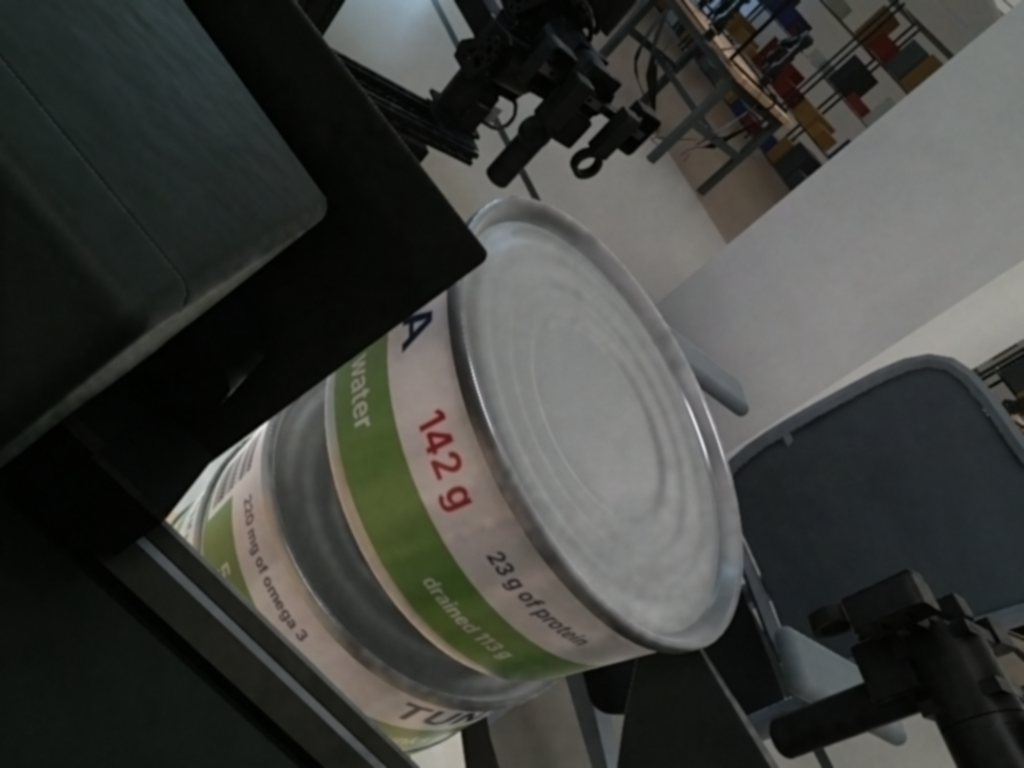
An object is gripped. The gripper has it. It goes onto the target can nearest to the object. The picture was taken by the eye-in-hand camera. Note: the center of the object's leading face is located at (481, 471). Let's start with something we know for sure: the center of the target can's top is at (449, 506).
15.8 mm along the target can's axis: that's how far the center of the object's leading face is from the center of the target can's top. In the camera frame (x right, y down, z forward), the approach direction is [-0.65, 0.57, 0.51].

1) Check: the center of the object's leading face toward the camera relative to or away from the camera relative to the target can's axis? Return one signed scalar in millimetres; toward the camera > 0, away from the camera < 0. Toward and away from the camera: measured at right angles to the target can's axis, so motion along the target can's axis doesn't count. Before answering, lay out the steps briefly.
Leading end at (481, 471), target can at (449, 506)
Gap along the axis ≈ 15.8 mm
Pushed straight on, it lands at (435, 508)
Its miss has a component of 12.6 px toward the camera
Scale that way ≈ 3.04 px/mm
Offset = 12.6 / 3.04 = 4.1 mm
Answer: 4.1

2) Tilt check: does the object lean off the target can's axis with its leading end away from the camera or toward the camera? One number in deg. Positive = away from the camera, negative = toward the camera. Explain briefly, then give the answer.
If it were straight, the object would be seen about 53° from end-on
It's seen about 54° from end-on
Its back end leans 54 - 53 = 1° away from the camera, so its leading end points toward the camera
Answer: -1
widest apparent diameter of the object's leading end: 406 px
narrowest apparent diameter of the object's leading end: 243 px
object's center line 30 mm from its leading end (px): (601, 414)
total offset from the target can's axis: 4.4 mm
